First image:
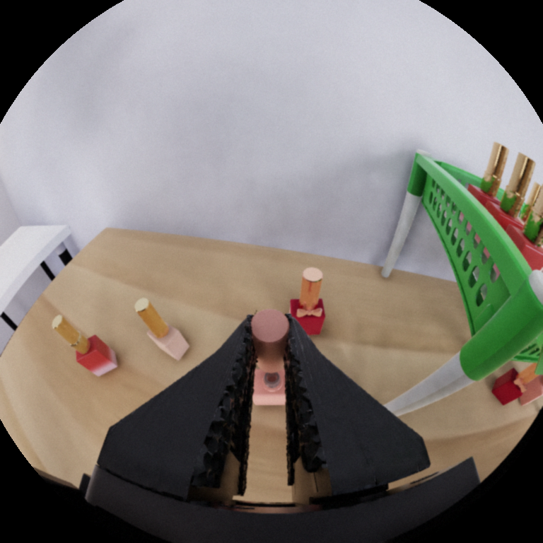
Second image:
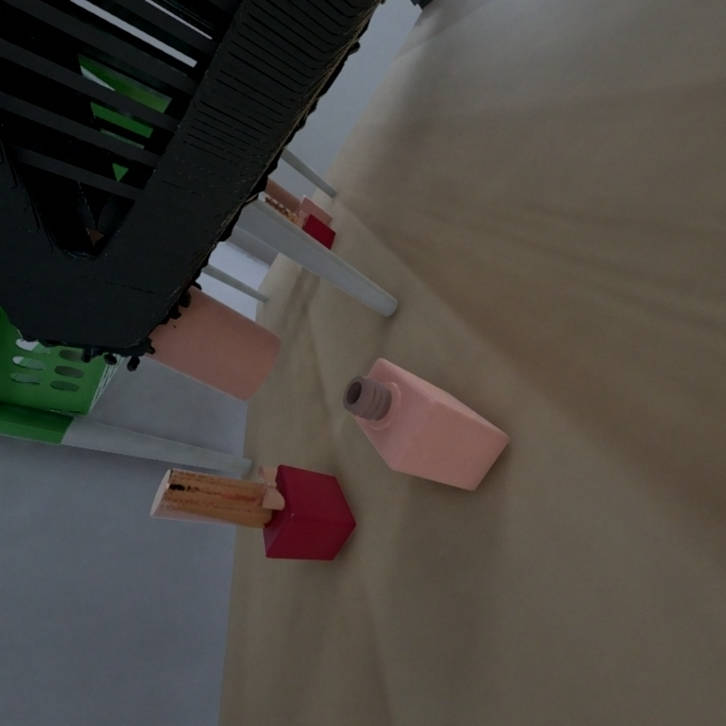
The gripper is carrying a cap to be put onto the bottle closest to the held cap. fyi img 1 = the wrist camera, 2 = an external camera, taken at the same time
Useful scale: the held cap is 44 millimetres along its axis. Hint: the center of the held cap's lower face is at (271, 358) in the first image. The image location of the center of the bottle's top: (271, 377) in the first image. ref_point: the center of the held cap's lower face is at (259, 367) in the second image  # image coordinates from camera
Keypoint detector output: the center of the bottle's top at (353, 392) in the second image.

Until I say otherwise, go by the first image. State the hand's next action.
Swing the cap's rear end 6° farther from the camera, pivoting on its leading end. Move the cap 3 mm closer to the camera. Then guide it straight on.
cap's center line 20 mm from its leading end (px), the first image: (270, 346)
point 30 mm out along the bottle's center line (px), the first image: (270, 360)
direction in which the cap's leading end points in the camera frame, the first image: [0.01, 0.65, 0.76]
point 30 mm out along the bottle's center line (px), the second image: (248, 349)
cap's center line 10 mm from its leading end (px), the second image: (217, 345)
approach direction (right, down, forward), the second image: [0.76, 0.38, 0.52]
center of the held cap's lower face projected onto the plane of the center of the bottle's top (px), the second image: (347, 401)
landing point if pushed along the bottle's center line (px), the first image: (272, 373)
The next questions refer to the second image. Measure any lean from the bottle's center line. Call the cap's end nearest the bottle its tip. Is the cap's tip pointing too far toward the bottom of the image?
Yes
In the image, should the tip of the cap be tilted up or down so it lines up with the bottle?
up
